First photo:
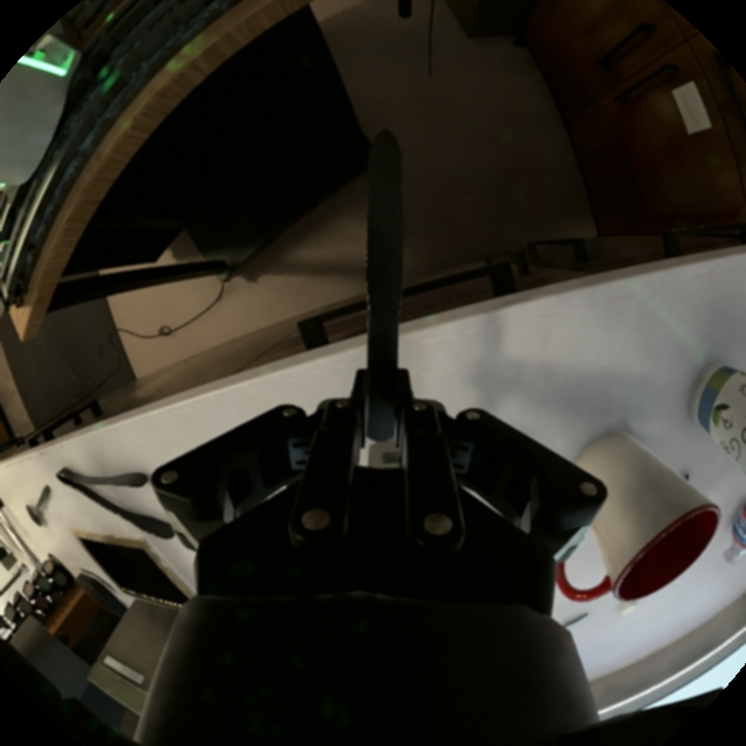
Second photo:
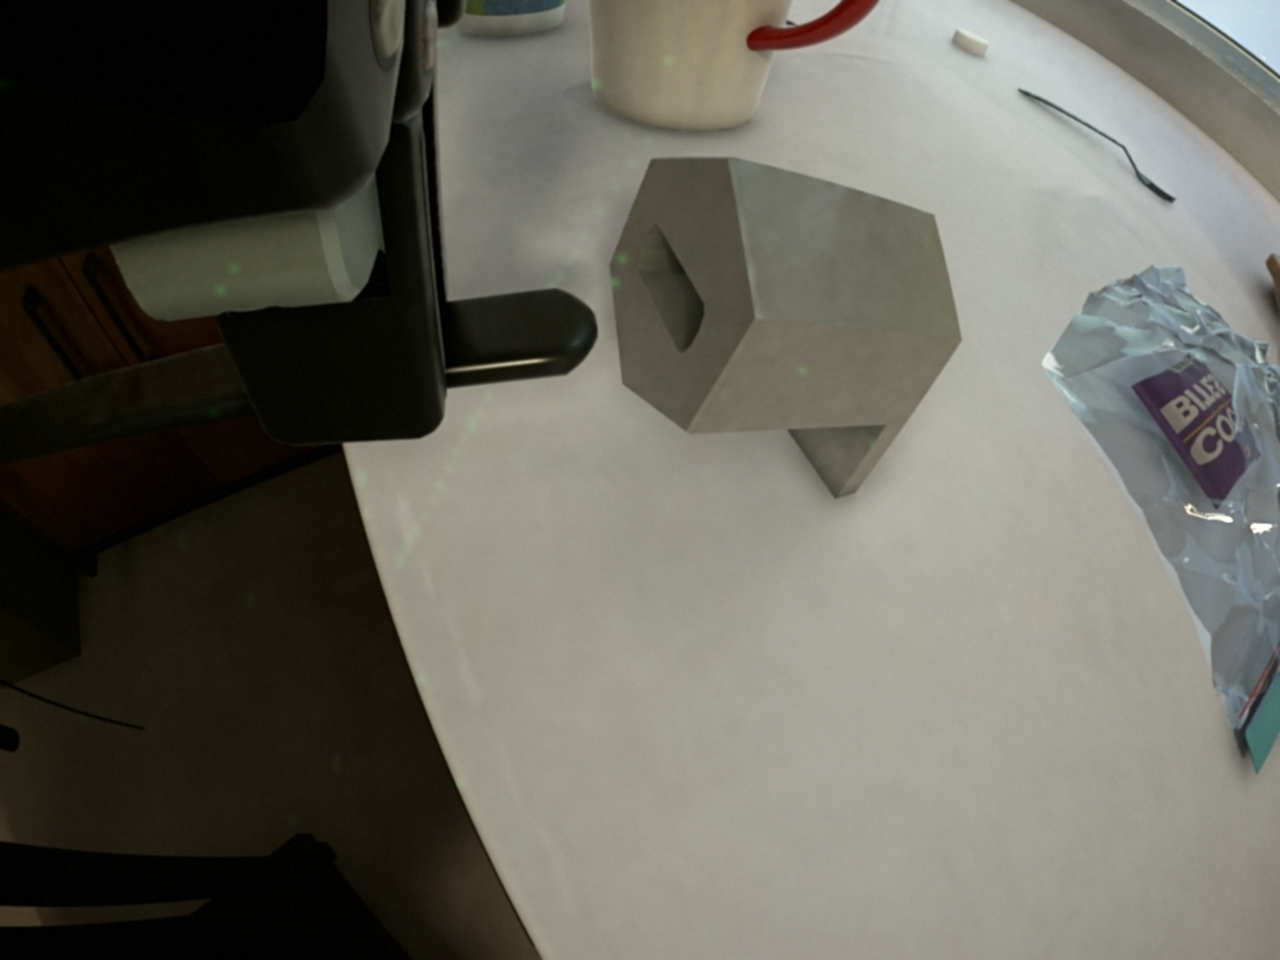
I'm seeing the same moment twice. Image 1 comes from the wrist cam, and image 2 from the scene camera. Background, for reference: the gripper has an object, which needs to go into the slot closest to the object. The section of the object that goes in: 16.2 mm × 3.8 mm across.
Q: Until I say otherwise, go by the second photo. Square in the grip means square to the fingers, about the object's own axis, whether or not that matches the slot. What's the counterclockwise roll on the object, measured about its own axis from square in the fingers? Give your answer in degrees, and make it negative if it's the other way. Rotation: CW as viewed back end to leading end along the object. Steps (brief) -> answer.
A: Across its leading end, its midline runs from [596, 312] to [597, 338]
Square in the fingers, that would run from [596, 313] to [597, 336]
So it's rolled about 9° counterclockwise
Final answer: 9
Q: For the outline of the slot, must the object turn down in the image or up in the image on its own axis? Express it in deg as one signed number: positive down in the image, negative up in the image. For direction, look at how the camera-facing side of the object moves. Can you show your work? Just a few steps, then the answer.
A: Across its leading end, its midline runs from [596, 312] to [597, 338]
Matched to the slot, that would run from [596, 313] to [597, 336]
So it's rolled about 11° up in the image
Final answer: 11
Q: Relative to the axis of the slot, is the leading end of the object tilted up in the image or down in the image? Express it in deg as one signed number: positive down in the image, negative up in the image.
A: -7
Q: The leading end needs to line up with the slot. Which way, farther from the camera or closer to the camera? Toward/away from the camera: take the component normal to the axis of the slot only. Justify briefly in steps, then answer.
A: The second photo: leading end at [596, 325], slot at [667, 285]
The first photo: leading end at [380, 441], slot at [400, 456]
Let g be the gap along the axis, d the offset away from the second photo's camera, and s the offset downward in the second photo
s ≈ 5.7 mm
In the second photo it looks 8.2 mm out along the axis: 0.87 g + 0.49 d - 0.02 s = 8.2
In the first photo it looks -9.0 mm across the axis (right is positive): 0.84 d - 0.54 s = -9.0
Solving: g = 13.5 mm, d = -7.0 mm
Final answer: farther
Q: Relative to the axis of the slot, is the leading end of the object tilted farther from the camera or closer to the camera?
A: closer
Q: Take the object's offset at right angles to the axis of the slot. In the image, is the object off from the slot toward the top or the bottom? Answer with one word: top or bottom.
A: bottom
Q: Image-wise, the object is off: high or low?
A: Low
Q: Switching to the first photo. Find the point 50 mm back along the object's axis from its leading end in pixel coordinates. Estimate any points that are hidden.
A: [383, 347]
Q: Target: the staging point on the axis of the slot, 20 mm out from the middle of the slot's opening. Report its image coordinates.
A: [396, 431]
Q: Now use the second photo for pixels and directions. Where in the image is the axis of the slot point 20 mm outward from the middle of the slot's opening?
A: [529, 278]
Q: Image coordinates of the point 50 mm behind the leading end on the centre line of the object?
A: [223, 378]
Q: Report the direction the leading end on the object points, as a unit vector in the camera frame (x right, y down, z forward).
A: [0.99, -0.11, 0.11]
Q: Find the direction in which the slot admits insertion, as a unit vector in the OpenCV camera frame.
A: [0.89, -0.09, 0.44]
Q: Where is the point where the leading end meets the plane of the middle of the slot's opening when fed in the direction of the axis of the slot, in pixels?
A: [691, 328]
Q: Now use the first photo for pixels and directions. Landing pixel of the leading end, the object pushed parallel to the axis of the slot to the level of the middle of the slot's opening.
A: [384, 458]
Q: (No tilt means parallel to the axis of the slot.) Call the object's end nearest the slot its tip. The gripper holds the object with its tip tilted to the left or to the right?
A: The tip is tilted to the left.
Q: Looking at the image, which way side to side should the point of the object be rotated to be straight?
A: Right
